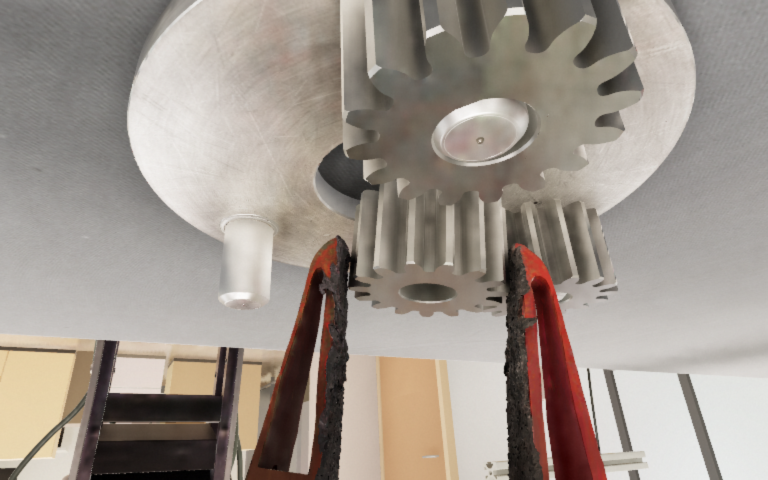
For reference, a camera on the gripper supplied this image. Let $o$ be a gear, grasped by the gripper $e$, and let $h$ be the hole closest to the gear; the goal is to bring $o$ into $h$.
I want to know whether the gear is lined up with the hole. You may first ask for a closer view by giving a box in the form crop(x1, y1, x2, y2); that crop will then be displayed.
crop(170, 0, 540, 370)
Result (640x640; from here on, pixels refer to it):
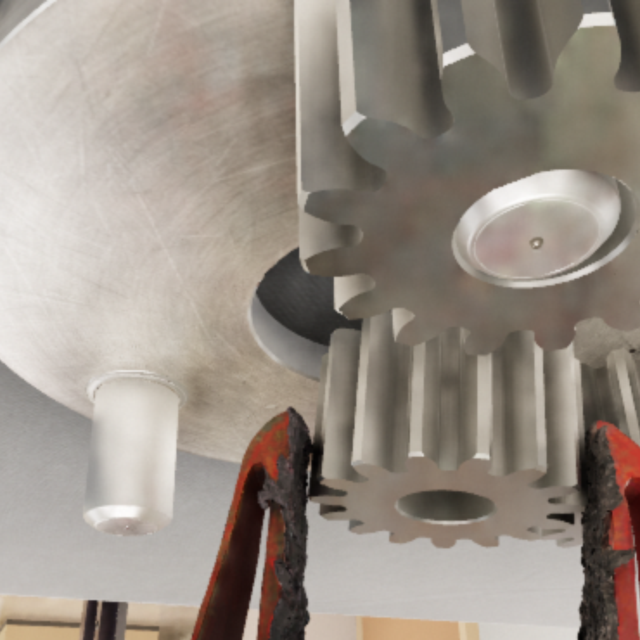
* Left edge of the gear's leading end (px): (323, 366)
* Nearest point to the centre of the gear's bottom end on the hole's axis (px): (413, 340)
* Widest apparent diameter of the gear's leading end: 258 px
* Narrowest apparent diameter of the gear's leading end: 126 px
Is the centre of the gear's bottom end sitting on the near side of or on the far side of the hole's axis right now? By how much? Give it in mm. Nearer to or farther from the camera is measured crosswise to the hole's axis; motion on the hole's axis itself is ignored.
9.6 mm to the far side
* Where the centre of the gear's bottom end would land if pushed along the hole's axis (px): (446, 345)
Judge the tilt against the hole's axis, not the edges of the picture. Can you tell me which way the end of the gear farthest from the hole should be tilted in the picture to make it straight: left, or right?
Right
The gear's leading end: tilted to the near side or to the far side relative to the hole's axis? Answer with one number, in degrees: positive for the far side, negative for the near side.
2
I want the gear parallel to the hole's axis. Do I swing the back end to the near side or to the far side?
Far side
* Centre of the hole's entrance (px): (411, 318)
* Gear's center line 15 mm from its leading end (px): (447, 447)
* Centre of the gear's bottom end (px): (448, 365)
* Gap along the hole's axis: 4.0 mm
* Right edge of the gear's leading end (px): (578, 365)
